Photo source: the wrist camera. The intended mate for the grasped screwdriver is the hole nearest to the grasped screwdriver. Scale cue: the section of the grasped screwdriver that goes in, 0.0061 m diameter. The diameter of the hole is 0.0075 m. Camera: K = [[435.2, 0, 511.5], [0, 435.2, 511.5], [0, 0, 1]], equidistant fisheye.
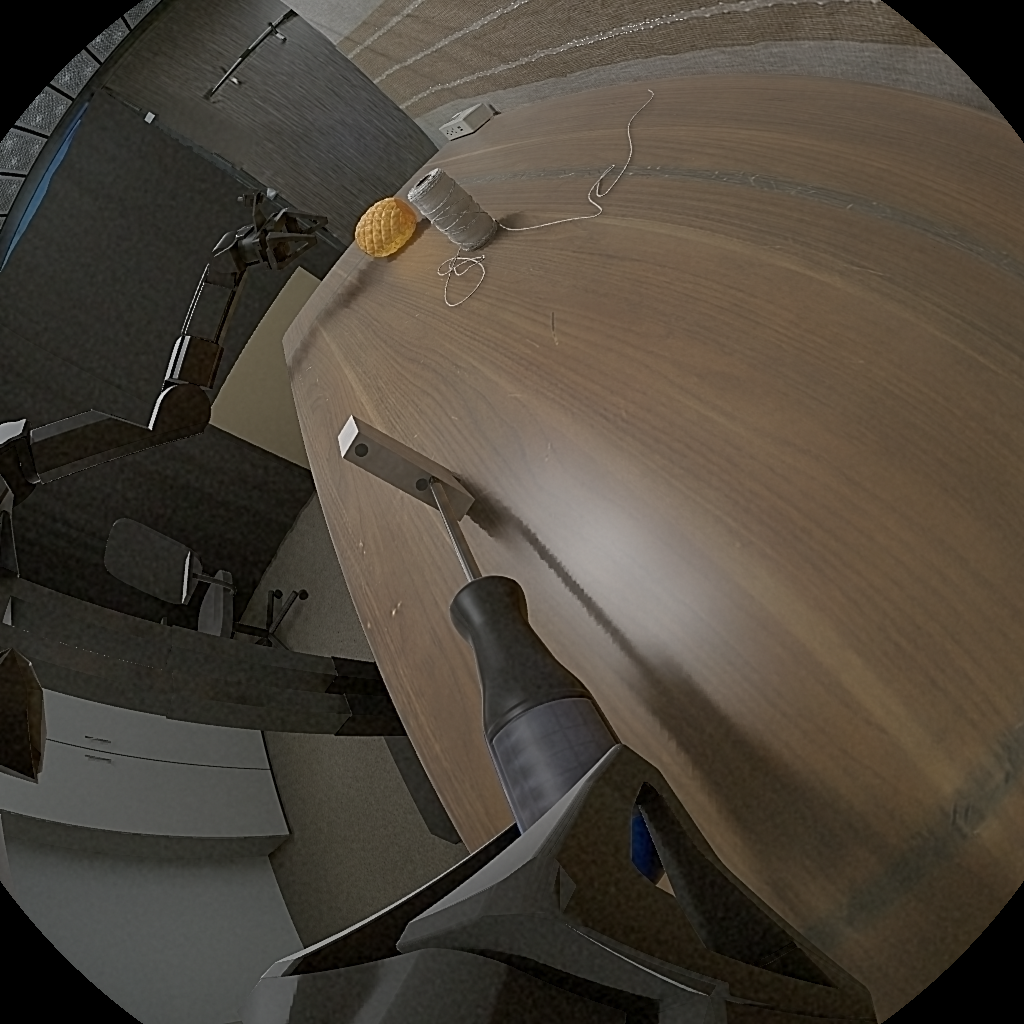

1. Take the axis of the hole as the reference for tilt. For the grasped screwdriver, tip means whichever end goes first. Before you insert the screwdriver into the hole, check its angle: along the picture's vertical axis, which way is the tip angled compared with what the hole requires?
Up
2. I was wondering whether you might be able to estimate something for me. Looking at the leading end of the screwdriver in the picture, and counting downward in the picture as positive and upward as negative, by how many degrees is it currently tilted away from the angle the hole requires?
-7°
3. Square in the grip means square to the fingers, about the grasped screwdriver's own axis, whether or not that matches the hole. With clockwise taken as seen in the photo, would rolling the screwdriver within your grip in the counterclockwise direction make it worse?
Yes
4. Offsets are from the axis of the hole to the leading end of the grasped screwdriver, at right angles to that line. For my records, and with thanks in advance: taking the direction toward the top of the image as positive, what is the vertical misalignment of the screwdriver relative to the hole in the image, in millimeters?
+4.0 mm
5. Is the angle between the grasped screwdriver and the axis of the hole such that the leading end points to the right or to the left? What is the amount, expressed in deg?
5 degrees right
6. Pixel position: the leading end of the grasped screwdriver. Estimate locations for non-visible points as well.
[431, 476]
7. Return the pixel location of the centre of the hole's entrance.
[421, 484]
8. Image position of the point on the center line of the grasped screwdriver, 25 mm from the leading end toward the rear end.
[440, 497]
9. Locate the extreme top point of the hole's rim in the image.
[421, 478]
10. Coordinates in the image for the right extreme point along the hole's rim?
[428, 483]
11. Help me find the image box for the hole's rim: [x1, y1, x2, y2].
[415, 478, 428, 490]
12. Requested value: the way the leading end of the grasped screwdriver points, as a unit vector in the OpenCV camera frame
[-0.33, -0.50, 0.80]
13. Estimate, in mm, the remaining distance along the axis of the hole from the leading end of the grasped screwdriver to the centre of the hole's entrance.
0.4 mm
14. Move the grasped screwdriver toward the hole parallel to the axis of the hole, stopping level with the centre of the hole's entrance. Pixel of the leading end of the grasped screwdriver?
[431, 476]
